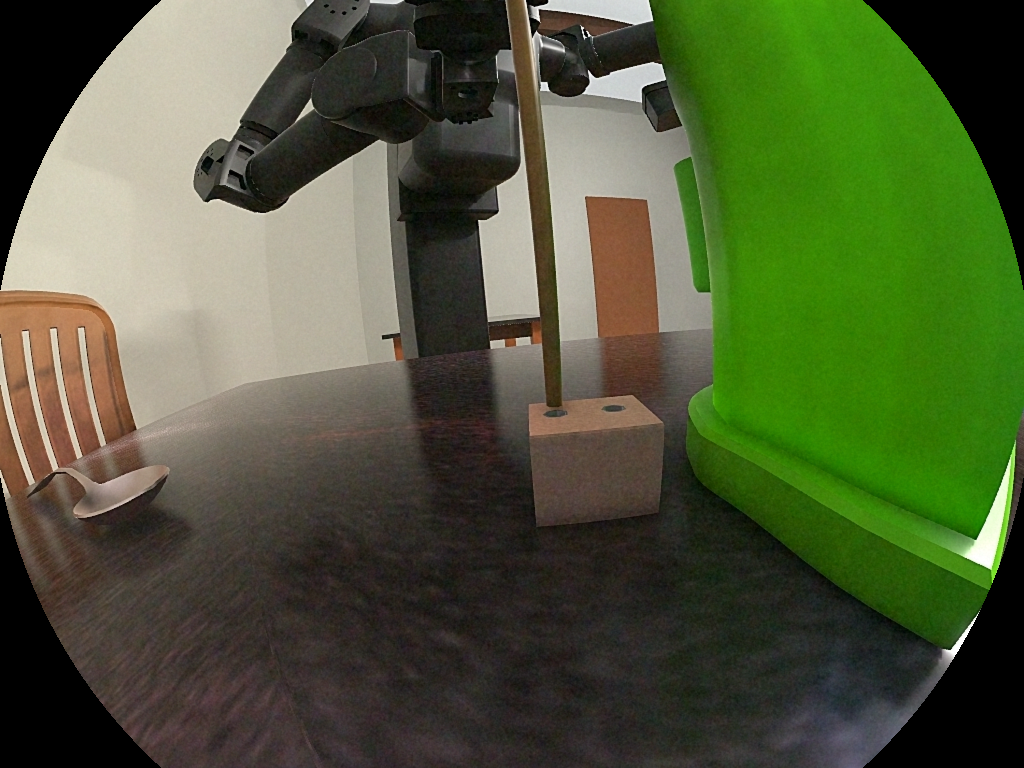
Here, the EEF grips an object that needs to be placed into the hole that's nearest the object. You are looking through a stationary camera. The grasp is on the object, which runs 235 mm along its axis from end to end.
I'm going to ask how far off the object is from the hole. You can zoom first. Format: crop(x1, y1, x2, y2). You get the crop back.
crop(500, 300, 640, 440)
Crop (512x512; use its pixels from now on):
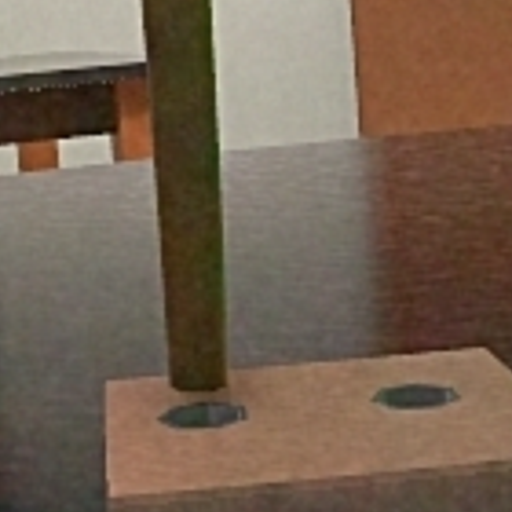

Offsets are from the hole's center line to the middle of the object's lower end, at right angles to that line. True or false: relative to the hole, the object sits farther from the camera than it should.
True

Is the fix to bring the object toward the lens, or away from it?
Toward the lens, 5.1 mm.

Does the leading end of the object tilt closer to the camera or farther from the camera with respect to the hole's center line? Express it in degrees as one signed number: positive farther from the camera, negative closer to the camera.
0
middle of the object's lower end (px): (200, 384)
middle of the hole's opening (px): (203, 415)
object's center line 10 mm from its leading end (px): (193, 253)
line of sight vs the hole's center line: 73°
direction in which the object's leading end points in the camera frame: [0.08, 0.97, 0.21]
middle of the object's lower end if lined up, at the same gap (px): (202, 404)
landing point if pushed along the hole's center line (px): (200, 395)
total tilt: 1°
